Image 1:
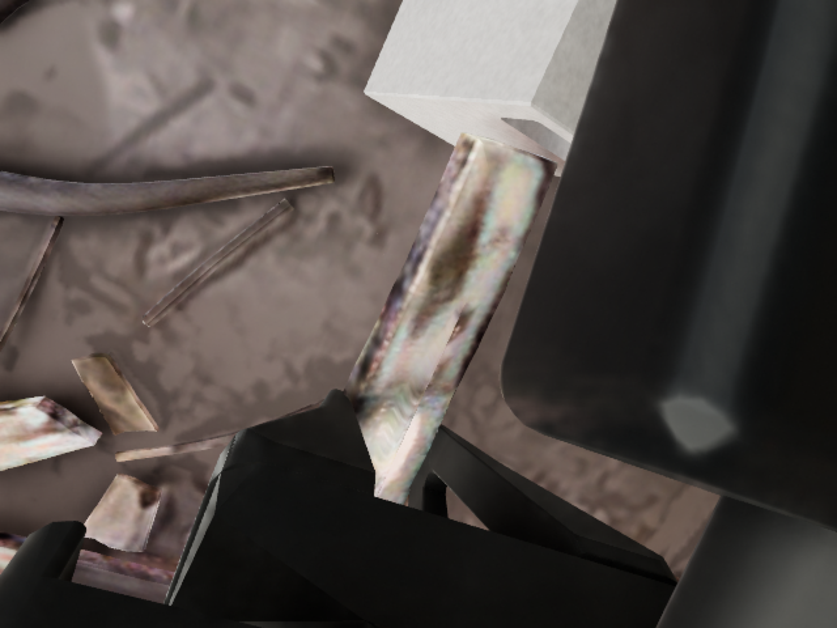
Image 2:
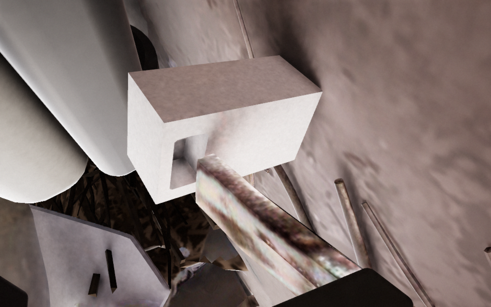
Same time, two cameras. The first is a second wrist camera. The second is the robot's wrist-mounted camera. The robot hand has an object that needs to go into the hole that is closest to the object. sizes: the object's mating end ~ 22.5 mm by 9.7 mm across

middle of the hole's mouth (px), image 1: [561, 148]
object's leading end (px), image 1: [513, 143]
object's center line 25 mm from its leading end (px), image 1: [466, 250]
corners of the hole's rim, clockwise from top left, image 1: [495, 116], [538, 120], [625, 179], [580, 171]
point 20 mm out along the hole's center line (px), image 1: [519, 235]
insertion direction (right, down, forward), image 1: [0.42, -0.90, -0.12]
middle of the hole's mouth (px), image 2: [188, 162]
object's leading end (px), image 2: [202, 176]
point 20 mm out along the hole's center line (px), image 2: [213, 198]
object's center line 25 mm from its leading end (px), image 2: [244, 211]
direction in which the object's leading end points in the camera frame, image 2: [-0.68, -0.50, 0.54]
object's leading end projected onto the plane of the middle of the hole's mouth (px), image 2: [199, 171]
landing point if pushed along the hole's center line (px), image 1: [519, 130]

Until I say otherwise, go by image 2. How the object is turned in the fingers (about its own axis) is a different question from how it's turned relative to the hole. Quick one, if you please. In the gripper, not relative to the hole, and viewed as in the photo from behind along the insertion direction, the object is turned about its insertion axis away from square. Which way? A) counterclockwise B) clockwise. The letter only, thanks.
B

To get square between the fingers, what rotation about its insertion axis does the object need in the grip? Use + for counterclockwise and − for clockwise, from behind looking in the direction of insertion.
20.8°

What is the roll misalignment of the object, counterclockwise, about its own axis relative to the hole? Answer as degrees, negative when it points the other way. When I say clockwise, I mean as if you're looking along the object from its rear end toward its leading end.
-0.8

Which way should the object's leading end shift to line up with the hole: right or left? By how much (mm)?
1.4 mm left

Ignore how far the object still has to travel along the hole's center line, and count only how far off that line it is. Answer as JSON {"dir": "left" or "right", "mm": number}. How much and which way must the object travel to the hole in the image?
{"dir": "left", "mm": 1.4}

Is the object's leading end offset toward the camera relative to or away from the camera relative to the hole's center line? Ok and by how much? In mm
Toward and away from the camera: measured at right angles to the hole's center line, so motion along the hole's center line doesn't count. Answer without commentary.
9.4 mm away

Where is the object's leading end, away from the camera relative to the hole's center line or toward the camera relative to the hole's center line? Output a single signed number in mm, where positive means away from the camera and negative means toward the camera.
+9.4

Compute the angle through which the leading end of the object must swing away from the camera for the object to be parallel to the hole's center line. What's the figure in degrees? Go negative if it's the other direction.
-2.2
